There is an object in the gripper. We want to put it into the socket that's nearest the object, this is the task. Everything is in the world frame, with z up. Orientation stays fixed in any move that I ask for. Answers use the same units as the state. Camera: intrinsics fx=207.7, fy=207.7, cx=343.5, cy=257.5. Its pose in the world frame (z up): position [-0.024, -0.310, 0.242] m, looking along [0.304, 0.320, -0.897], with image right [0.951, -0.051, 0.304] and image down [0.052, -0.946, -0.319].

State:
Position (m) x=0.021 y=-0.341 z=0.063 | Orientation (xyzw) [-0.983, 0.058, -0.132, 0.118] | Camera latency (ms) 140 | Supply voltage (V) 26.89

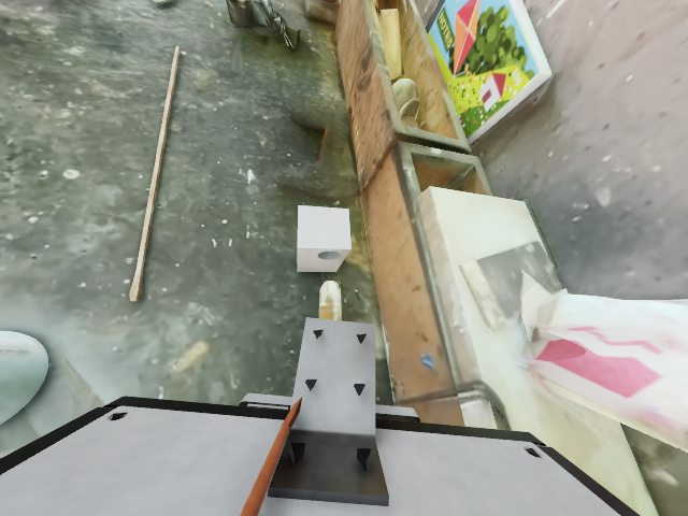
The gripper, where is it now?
x=0.021 y=-0.341 z=0.063
